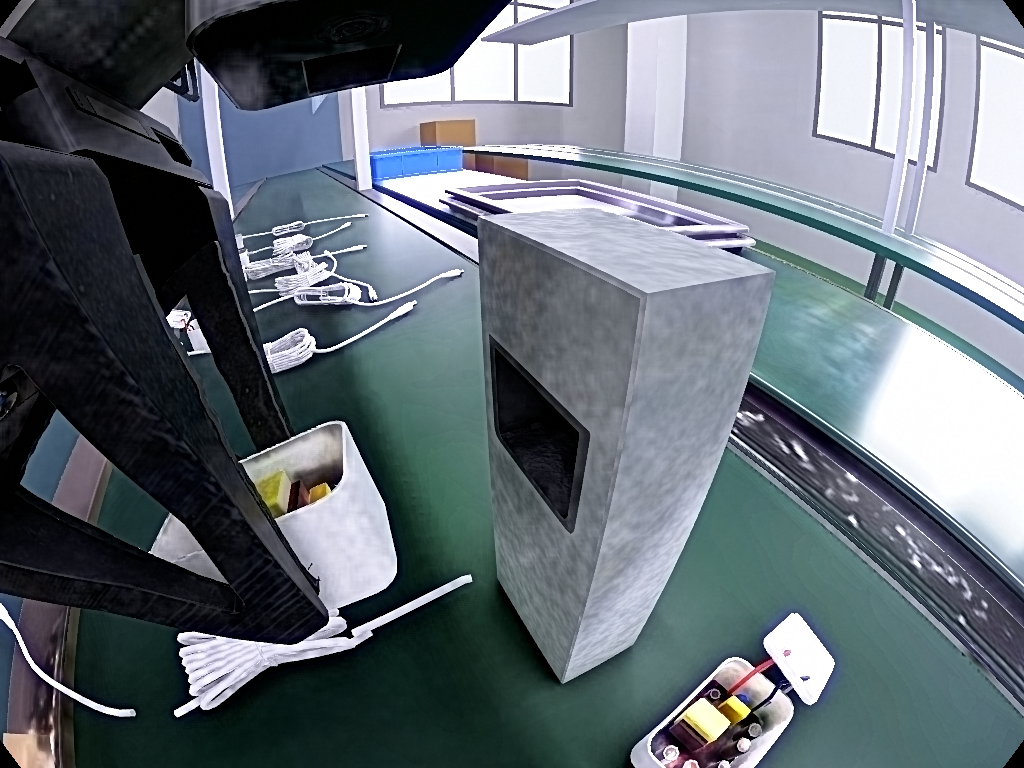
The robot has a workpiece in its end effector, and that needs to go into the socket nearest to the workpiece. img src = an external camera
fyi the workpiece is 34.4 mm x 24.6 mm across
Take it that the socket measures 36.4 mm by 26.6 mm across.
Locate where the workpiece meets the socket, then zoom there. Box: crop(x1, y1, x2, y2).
crop(50, 138, 680, 768)
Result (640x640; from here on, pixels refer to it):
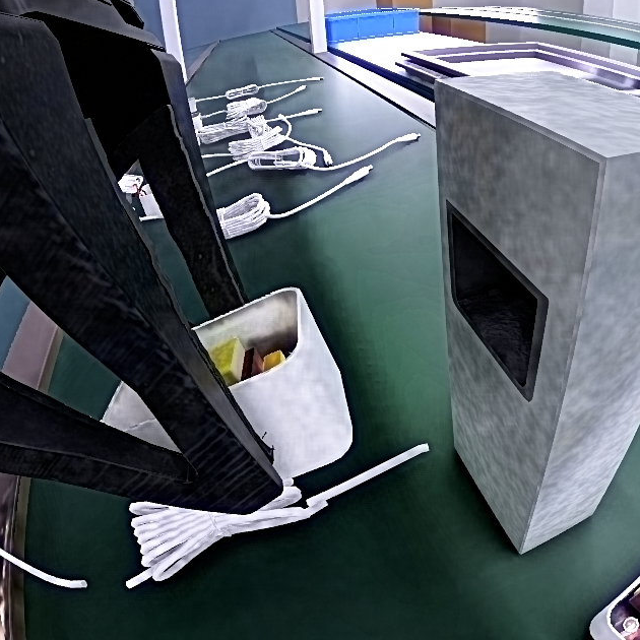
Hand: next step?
Tilt the workpiece's rear end 6 deg up in the image and 9 deg toward the camera, pivoting on its leading end. Roll it 14 deg clockwise, as seen from its rear end. Move the workpiece 2 mm up in the image and 1 mm toward the camera. Then guide it straight in.
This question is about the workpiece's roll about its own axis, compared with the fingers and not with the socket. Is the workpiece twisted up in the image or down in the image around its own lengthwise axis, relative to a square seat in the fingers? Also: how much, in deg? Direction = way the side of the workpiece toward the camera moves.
3 deg up
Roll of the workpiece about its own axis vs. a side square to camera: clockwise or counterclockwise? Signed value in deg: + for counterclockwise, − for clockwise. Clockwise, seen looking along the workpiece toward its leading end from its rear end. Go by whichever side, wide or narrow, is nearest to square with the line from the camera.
-30
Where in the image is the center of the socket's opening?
(487, 299)
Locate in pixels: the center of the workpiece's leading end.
(327, 359)
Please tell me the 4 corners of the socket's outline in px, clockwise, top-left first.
(451, 212), (537, 299), (526, 393), (455, 299)
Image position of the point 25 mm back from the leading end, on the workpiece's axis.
(225, 402)
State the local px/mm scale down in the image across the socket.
4.5
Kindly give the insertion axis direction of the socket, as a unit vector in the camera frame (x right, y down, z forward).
[0.89, -0.25, 0.37]
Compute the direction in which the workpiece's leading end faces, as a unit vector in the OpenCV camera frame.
[0.89, -0.39, 0.24]
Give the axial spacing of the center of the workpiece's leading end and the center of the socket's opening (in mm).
37
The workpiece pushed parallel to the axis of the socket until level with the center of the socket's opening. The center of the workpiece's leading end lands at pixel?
(488, 307)
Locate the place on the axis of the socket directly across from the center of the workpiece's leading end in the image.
(324, 351)
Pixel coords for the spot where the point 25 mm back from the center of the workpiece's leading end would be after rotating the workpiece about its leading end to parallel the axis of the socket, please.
(215, 392)
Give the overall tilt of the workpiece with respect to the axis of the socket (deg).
11
